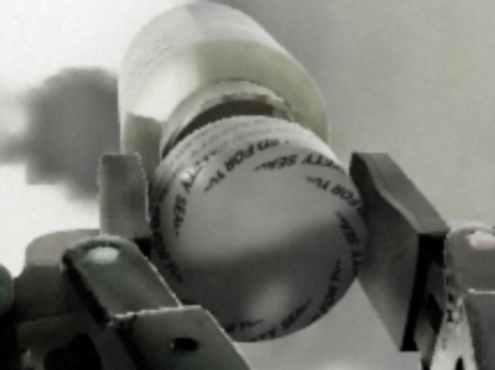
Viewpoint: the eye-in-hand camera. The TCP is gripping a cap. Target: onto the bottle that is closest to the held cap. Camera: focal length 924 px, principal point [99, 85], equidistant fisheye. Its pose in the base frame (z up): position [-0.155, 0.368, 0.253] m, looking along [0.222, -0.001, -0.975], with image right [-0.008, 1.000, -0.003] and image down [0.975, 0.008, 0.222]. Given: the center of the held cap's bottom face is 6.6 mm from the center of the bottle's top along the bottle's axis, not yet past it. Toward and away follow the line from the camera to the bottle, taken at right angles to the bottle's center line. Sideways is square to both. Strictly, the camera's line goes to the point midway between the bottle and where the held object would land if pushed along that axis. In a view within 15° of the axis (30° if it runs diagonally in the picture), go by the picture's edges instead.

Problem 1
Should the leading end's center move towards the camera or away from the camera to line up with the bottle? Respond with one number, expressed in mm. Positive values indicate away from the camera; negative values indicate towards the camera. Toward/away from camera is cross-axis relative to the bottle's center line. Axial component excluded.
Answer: -3.8
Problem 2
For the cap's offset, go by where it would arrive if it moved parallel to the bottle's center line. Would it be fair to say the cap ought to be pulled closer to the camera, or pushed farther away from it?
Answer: pulled
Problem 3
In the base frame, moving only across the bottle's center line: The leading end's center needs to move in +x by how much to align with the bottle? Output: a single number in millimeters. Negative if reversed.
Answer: -4.4
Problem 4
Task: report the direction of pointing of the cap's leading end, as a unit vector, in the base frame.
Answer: [-0.07, -0.03, -1.00]
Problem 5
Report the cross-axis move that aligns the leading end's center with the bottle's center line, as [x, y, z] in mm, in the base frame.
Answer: [-4.4, 0.4, 0.0]
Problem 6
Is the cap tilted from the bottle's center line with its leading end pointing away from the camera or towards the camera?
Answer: towards
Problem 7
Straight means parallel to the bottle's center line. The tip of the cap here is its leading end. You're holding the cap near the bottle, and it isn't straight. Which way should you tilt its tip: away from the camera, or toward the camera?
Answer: away
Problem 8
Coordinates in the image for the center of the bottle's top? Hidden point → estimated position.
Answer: [241, 174]
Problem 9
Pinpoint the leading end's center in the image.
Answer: [243, 207]
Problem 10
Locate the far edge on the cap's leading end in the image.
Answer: [276, 283]
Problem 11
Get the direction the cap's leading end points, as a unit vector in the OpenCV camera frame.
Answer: [-0.02, -0.29, 0.96]
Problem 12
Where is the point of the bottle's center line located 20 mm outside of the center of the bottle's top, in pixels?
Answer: [258, 210]
